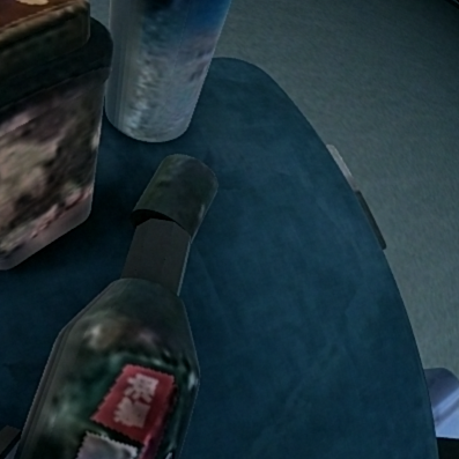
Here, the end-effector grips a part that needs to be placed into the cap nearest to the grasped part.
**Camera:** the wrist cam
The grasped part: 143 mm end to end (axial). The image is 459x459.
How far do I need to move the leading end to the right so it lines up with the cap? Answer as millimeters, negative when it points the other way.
-2.5
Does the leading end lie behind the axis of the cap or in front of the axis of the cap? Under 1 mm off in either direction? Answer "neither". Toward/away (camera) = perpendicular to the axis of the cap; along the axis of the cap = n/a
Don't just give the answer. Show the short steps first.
Leading end at (163, 236), cap at (159, 230)
Gap along the axis ≈ 5.3 mm
Pushed straight in, it lands at (169, 226)
Its miss has a component of 8.1 px toward the viewer
Scale that way ≈ 1.16 px/mm
Offset = 8.1 / 1.16 = 7.0 mm
Answer: in front
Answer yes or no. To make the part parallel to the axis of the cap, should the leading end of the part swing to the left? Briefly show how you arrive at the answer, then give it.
Leading end at (163, 236)
50 mm back along its center line: (129, 354)
If it were straight, that would be at (103, 348)
The difference has a component of 24.7 px to the right
At about 2.9 px/mm, that's 24.7 / 2.9 = 8.5 mm
Its tail end leans asin(8.5 / 50) = 10° that way, so its leading end points to the left
Answer: no
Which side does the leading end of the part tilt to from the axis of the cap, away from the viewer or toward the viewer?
away
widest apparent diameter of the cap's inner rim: 58 px
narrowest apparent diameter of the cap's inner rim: 27 px
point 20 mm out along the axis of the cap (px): (138, 269)
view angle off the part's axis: 53°
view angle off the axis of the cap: 62°
